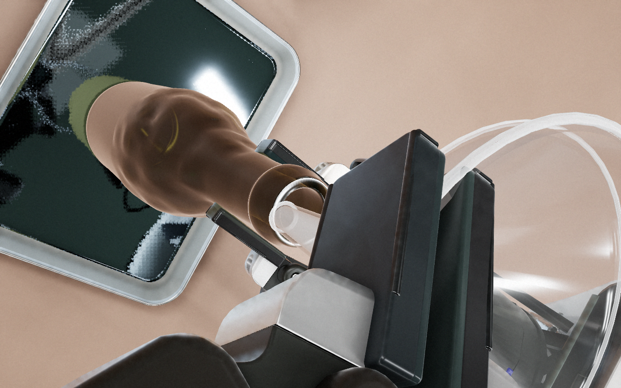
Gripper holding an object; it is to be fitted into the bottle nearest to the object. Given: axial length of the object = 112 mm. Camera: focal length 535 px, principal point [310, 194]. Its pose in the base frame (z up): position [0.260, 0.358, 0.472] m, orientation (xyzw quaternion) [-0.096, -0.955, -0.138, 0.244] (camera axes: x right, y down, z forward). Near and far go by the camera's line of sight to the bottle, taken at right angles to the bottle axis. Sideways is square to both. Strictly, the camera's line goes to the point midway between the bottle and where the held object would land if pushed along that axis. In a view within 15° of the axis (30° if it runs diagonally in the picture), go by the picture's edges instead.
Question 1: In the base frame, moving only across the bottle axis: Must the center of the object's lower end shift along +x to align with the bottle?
no
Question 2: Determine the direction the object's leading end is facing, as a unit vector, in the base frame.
[0.01, -0.01, -1.00]
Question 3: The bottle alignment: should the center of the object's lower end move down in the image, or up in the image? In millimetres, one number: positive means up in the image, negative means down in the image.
5.0
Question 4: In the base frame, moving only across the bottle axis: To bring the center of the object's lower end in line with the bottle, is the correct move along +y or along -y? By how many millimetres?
2.0 mm +y
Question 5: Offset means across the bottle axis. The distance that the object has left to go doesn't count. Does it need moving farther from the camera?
Yes.
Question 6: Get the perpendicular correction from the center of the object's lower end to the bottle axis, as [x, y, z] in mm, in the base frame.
[-10.0, 2.0, 0.0]
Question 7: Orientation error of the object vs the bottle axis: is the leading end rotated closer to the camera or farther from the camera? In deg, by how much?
1° closer
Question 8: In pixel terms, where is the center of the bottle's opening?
[303, 212]
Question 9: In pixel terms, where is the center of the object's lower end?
[282, 216]
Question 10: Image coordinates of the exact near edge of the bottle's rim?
[284, 202]
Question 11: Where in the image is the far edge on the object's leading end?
[295, 222]
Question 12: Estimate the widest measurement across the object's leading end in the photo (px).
33
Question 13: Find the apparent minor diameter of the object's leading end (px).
28
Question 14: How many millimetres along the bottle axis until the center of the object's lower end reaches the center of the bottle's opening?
2.1 mm
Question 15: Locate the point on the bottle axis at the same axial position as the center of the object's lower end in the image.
[306, 214]
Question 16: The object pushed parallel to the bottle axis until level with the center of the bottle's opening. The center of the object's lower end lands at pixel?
[280, 215]
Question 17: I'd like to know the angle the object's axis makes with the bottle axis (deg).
1
